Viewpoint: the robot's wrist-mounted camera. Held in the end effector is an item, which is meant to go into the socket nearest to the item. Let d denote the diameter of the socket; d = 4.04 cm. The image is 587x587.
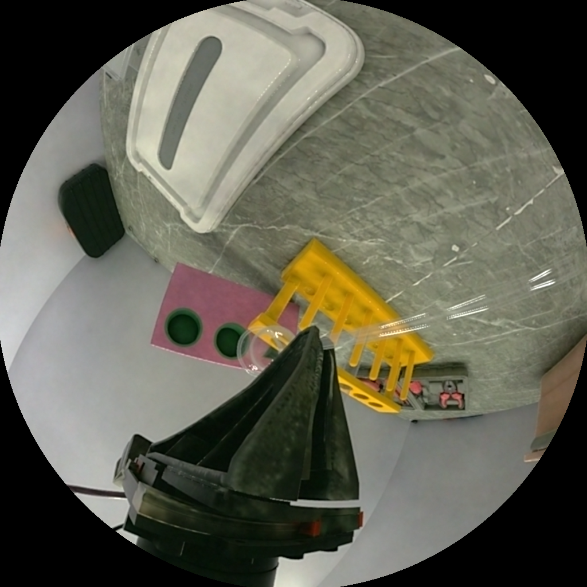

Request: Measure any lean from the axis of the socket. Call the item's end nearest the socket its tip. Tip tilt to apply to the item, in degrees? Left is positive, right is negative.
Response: -7°
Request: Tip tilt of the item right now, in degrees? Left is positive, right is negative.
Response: +7°
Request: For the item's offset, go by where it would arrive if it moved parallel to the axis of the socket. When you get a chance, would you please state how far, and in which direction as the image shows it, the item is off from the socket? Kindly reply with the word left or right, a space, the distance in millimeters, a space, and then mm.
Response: left 7.8 mm
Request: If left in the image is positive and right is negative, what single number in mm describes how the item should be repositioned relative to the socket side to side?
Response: -7.8 mm
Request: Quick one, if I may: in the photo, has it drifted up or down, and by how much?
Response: Down, 18.0 mm
